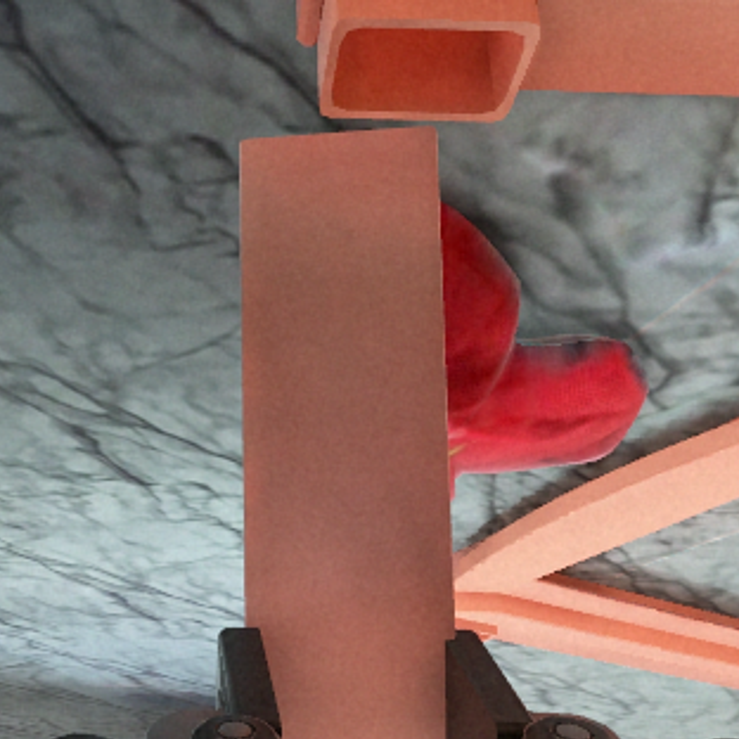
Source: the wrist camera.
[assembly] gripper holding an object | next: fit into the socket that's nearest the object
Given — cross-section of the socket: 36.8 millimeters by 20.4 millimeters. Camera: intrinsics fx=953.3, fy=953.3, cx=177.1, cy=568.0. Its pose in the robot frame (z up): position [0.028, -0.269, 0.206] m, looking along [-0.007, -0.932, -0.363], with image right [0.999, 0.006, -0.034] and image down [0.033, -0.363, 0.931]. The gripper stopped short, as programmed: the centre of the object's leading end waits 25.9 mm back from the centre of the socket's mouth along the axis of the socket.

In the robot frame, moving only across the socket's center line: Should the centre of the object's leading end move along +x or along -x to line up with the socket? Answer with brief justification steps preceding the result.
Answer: Move right ≈ 18.2 mm, along [0.97, 0.24, 0.00]
Move to the far side ≈ 6.4 mm, along [0.24, -0.97, 0.00]
x: 18.2 × 0.97 + 6.4 × 0.24 = 19.2 mm
So: +x
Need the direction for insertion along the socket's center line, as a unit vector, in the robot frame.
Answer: [0.00, 0.00, -1.00]
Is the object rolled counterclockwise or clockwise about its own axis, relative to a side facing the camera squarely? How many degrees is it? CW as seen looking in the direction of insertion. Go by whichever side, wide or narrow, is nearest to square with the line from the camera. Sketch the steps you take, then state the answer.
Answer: Across its leading end, its midline runs from (241, 168) to (430, 155)
Square to the camera, that would run from (241, 170) to (431, 152)
So it's rolled about 3° clockwise
So: Clockwise, 3°
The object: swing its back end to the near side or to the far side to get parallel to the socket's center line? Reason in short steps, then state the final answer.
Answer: If it were straight, the object would be seen about 46° from end-on
It's seen about 61° from end-on
Its back end leans 61 - 46 = 15° to the far side, so its leading end points to the near side
So: Near side
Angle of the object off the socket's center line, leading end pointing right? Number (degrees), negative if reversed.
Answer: 1
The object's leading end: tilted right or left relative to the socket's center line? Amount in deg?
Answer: Right, 1°
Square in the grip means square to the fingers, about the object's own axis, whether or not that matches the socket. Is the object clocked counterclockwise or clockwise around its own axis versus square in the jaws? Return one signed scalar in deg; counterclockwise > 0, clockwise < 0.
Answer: 8
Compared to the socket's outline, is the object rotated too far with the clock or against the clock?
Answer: against
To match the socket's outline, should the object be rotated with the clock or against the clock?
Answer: with
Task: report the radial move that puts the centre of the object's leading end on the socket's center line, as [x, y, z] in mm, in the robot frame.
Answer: [19.2, -1.8, 0.0]
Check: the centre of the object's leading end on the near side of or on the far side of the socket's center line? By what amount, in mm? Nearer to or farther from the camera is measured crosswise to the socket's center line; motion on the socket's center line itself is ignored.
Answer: Near side, 6.4 mm
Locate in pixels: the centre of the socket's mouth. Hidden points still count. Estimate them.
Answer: (424, 72)
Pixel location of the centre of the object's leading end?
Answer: (335, 161)
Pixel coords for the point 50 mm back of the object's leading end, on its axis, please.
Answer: (341, 414)
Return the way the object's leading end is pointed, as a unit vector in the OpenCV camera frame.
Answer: [0.00, -0.99, 0.12]
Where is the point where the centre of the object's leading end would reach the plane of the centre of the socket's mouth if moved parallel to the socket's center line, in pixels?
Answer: (331, 62)
